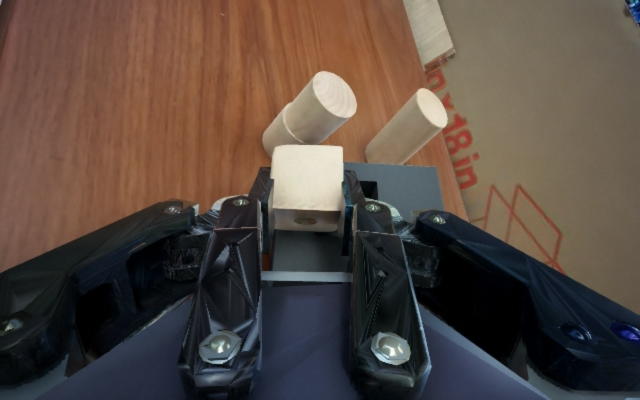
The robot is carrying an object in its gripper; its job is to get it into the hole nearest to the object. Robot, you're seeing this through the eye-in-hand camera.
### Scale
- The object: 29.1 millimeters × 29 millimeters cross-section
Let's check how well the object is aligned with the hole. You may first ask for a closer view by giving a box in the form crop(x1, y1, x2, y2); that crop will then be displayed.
crop(100, 50, 390, 340)
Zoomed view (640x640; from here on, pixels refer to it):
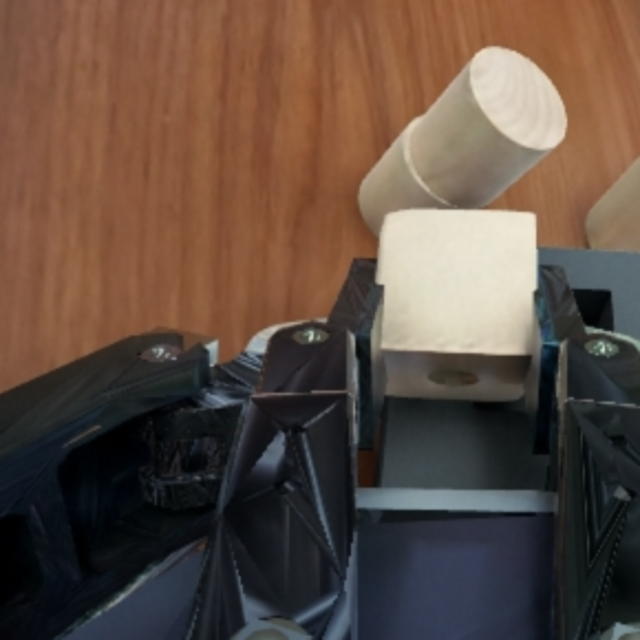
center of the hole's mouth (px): (545, 346)
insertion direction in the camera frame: [-0.06, 0.47, 0.88]
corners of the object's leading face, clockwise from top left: (392, 272), (521, 279), (520, 403), (382, 397)
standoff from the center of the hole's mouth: 3 mm
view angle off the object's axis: 21 deg
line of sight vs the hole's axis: 28 deg
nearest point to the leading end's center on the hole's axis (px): (547, 341)
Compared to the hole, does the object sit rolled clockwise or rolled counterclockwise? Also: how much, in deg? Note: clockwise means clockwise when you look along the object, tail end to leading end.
0 deg
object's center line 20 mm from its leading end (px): (456, 298)
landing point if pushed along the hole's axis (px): (454, 341)
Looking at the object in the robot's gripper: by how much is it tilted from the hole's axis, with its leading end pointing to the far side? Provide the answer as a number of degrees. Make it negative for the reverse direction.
7
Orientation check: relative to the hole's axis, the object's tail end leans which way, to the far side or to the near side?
near side
